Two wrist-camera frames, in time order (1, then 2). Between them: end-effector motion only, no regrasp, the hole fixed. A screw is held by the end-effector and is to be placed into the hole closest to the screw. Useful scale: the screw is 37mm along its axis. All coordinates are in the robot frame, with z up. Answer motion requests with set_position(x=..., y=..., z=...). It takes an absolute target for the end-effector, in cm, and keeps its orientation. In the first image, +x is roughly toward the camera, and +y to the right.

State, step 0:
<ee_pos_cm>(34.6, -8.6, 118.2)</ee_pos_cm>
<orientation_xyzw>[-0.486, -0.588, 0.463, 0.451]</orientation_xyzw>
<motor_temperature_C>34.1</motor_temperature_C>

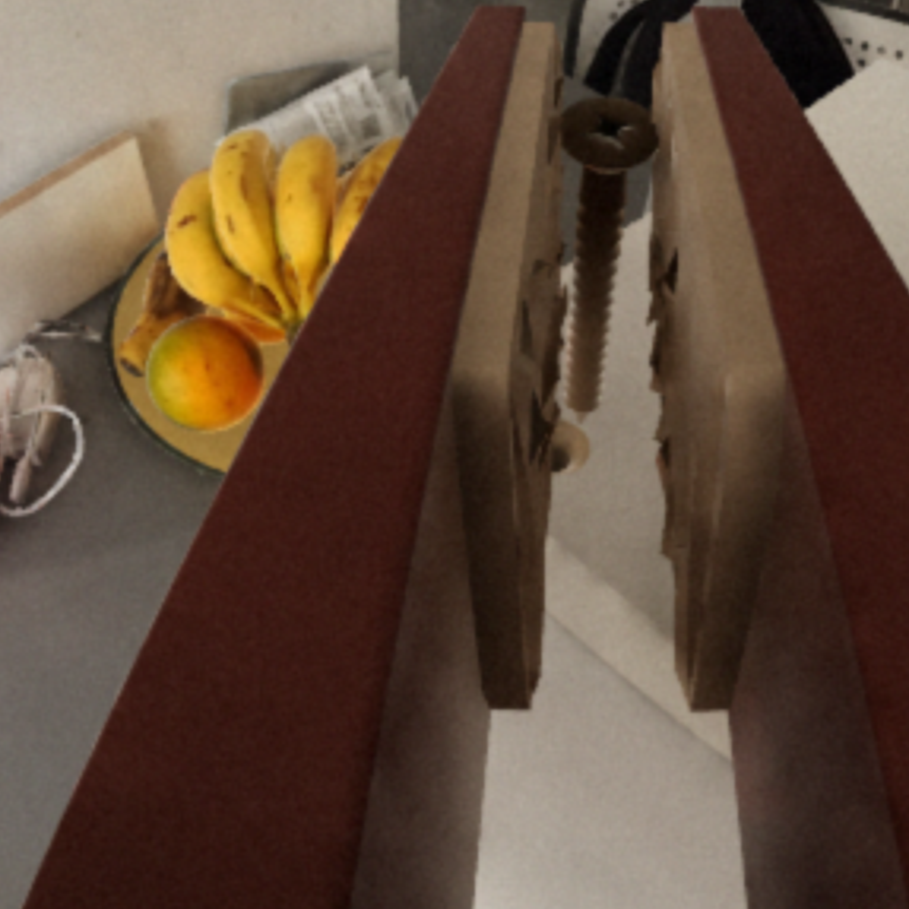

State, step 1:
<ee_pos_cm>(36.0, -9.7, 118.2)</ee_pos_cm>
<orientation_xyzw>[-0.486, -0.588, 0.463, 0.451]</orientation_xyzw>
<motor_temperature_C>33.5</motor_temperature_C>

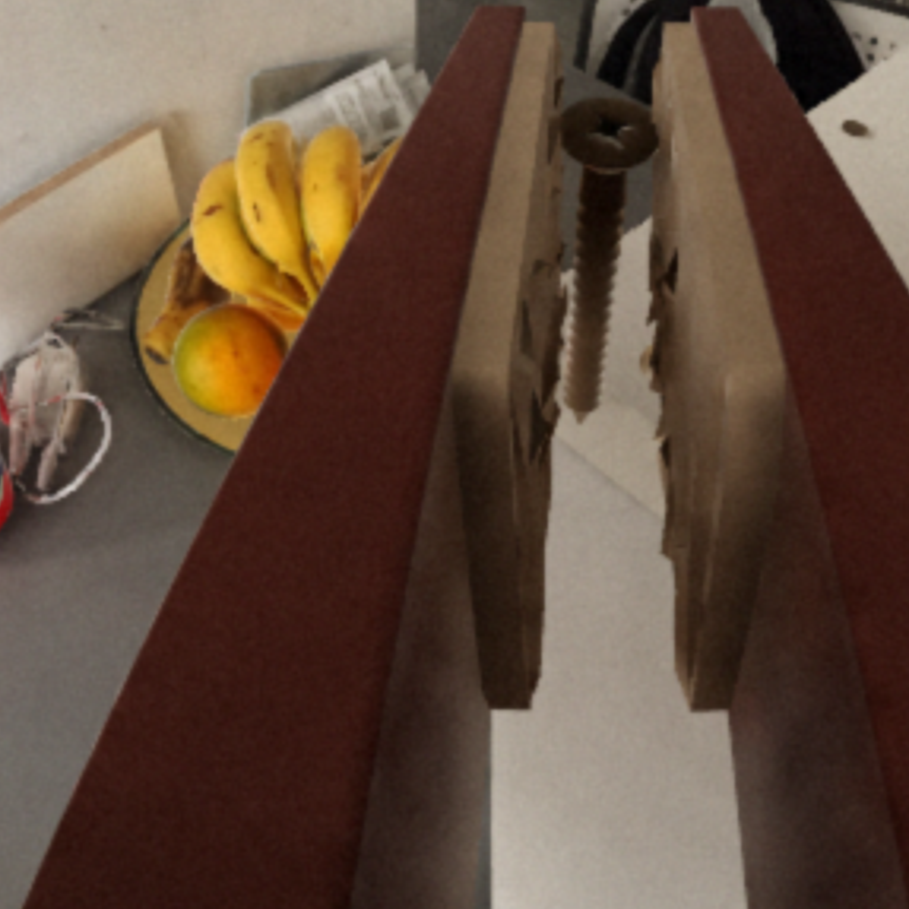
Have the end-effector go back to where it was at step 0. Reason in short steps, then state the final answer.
Now at (36.0, -9.7, 118.2)
Move by (-1.4, 1.1, 0.0)
x: 36.0 - 1.4 = 34.6
y: -9.7 + 1.1 = -8.6
z: 118.2 + 0.0 = 118.2
Final answer: set_position(x=34.6, y=-8.6, z=118.2)
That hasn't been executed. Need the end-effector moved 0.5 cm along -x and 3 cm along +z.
set_position(x=35.5, y=-9.7, z=121.2)
